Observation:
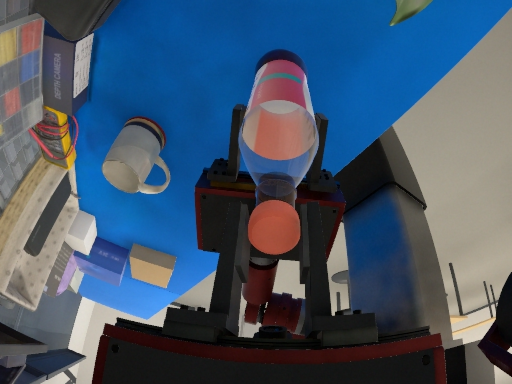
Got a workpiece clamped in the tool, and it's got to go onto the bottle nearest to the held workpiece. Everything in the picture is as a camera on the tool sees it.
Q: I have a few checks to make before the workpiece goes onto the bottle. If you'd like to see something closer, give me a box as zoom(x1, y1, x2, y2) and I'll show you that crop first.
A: zoom(230, 160, 330, 260)
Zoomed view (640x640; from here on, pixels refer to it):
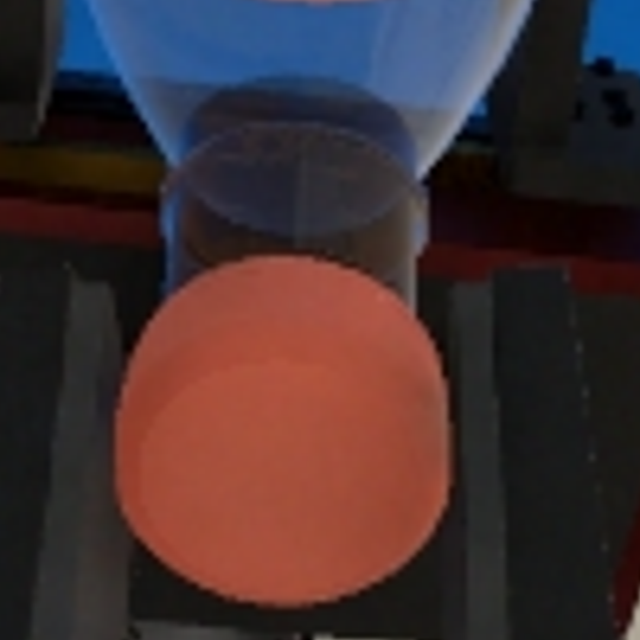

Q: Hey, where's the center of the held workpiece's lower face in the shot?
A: [286, 392]

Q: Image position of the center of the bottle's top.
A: [288, 325]

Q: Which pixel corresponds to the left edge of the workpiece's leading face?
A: [130, 383]

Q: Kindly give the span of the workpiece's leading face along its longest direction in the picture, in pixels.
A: 313

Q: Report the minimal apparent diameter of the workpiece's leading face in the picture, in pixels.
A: 266

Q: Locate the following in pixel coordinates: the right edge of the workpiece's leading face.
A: [443, 400]

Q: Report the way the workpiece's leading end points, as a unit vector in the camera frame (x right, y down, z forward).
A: [0.10, -0.42, 0.90]

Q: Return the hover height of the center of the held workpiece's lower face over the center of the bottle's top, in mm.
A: 11

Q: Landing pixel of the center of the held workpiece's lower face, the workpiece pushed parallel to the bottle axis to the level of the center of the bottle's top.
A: [291, 299]

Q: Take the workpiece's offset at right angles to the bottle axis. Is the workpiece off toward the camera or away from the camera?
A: toward the camera

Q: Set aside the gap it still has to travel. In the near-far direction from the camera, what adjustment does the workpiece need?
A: Move it farther from the camera.

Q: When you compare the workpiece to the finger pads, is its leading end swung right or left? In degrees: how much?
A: 0°

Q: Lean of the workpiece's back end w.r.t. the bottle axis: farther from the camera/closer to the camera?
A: Closer
